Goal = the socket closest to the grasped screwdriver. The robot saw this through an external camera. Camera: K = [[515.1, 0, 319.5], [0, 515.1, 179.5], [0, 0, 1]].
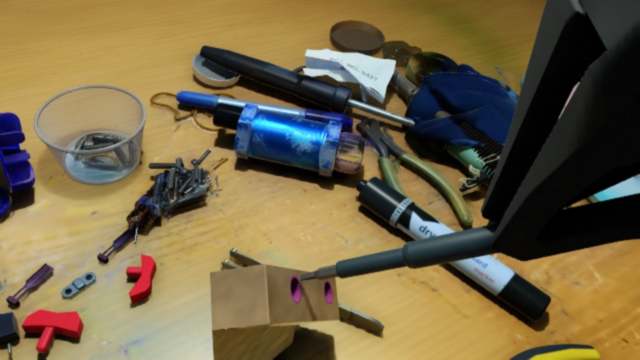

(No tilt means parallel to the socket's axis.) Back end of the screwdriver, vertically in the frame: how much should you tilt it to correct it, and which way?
3°, down
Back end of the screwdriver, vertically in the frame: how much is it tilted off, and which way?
3°, up
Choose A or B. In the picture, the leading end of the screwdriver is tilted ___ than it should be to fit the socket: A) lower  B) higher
A
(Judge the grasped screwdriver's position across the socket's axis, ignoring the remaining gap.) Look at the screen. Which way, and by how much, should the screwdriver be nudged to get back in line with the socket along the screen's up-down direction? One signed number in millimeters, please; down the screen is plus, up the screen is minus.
+4 mm
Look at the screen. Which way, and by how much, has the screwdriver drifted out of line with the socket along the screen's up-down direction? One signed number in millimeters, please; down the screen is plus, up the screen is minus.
-4 mm
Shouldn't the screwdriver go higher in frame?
No
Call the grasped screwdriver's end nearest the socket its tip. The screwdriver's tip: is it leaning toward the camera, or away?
away
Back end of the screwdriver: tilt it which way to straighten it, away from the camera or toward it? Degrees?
Away from the camera, 3°
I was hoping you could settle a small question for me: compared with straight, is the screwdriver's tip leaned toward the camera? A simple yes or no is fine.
No
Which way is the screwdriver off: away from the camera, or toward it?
away
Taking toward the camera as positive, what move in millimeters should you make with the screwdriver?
3 mm
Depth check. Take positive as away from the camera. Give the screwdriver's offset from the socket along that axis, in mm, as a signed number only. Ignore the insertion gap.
+3
